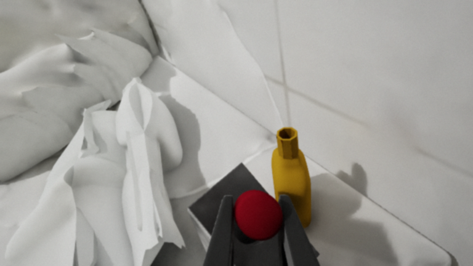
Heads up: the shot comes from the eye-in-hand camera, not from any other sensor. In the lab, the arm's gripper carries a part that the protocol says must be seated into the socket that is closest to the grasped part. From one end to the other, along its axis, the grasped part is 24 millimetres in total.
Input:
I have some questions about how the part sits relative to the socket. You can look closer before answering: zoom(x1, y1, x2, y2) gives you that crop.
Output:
zoom(210, 160, 310, 260)
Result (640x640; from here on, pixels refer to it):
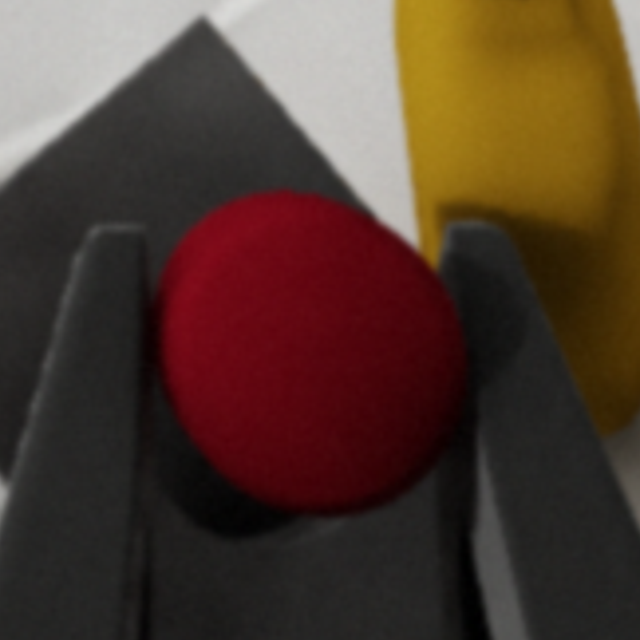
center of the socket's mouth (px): (260, 412)
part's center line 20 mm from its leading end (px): (342, 361)
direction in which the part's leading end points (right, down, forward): [-0.07, 0.19, 0.98]
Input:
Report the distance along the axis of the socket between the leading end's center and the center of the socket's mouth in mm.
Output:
Can't tell exactly from nearly end-on: about 15 to 32 mm. A look from the side would help.
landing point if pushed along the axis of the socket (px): (211, 353)
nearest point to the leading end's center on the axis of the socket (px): (351, 410)
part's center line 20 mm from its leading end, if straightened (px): (373, 323)
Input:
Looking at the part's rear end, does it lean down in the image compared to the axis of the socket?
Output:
yes
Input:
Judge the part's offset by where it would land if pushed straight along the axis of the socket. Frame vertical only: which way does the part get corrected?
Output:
Toward the bottom
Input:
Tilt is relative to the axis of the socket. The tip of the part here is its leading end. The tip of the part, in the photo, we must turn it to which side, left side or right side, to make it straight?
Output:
left
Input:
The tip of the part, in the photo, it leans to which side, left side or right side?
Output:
right
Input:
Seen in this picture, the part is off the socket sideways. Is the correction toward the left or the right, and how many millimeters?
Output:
Toward the right, 3.6 mm
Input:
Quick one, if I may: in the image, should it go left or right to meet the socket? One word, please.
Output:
right
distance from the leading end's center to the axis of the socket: 5.6 mm
